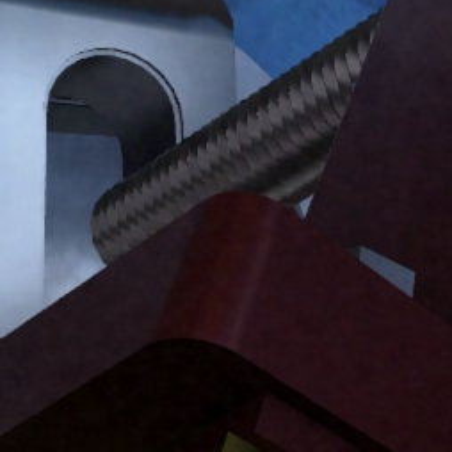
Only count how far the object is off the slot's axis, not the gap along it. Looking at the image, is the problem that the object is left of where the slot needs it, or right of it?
It's right of it.
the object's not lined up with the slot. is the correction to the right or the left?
to the left
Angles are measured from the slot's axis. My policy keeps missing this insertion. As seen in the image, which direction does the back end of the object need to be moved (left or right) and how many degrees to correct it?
Left, 6 degrees
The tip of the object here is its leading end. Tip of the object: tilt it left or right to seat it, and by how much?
Right by 6°
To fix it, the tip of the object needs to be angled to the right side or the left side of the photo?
It needs to be angled to the right side.
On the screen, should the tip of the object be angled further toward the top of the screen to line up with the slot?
Yes
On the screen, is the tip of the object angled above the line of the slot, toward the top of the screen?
No
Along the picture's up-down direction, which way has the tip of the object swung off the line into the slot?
Downward
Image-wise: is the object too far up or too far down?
Too far down
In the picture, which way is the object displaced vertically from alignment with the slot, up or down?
Down
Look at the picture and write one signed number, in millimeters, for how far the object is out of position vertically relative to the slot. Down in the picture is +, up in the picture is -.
+1.9 mm
